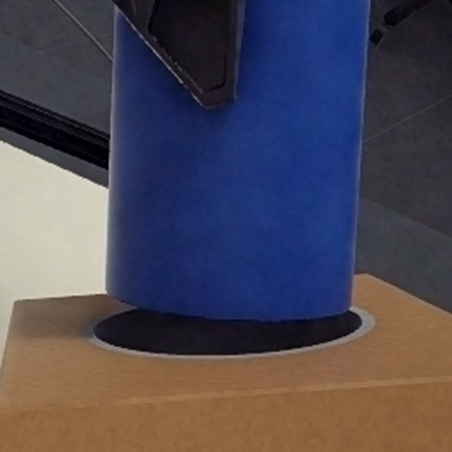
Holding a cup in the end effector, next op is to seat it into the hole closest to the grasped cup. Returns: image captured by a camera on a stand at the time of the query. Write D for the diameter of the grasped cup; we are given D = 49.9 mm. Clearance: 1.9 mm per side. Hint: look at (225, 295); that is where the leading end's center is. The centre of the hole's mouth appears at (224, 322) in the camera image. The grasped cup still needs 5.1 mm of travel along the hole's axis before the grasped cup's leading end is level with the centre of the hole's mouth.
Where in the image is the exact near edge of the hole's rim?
(226, 355)

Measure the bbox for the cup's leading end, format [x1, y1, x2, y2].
[105, 274, 351, 321]

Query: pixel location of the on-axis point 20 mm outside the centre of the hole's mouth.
(218, 226)

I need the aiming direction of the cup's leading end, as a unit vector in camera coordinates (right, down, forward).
[-0.03, 1.00, 0.09]

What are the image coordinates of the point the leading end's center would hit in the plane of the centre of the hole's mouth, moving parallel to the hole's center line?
(226, 319)

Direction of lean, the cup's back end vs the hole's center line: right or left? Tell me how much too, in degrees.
6 degrees right

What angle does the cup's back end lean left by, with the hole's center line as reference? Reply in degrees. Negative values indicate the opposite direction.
-6

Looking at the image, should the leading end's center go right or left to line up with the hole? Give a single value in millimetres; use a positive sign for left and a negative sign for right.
0.6
